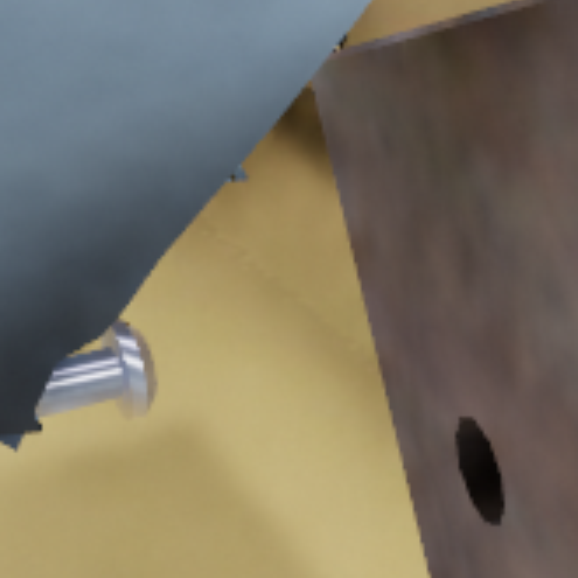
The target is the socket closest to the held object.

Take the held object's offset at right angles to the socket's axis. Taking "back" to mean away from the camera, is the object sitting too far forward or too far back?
too far back
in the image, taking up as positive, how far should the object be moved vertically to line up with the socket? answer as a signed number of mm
-10.4 mm
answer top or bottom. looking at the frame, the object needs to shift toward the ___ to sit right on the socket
bottom
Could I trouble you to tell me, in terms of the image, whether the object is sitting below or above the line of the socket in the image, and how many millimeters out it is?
Above, 10.4 mm
